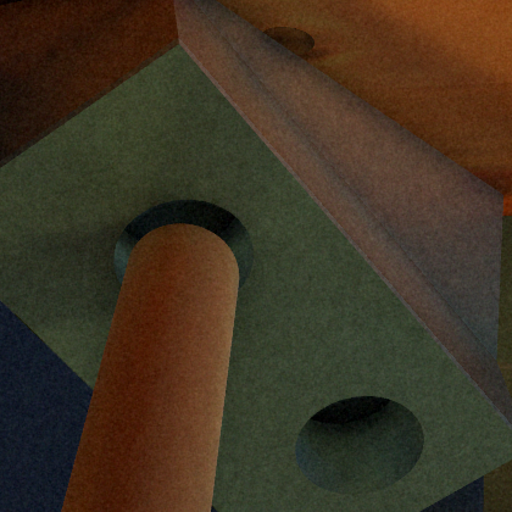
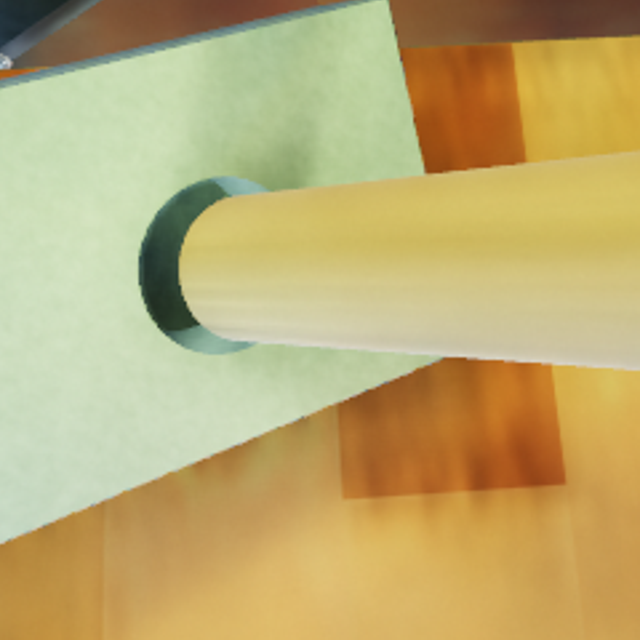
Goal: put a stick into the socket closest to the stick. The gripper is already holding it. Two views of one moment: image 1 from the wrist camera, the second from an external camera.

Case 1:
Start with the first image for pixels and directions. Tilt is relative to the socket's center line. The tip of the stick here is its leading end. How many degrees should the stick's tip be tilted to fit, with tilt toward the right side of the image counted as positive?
-8°

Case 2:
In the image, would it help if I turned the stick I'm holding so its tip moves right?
No

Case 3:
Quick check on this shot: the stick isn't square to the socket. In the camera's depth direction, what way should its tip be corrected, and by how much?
Toward the camera, 7°

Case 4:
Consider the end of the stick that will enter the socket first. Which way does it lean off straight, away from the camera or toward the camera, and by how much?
Away from the camera, 7°
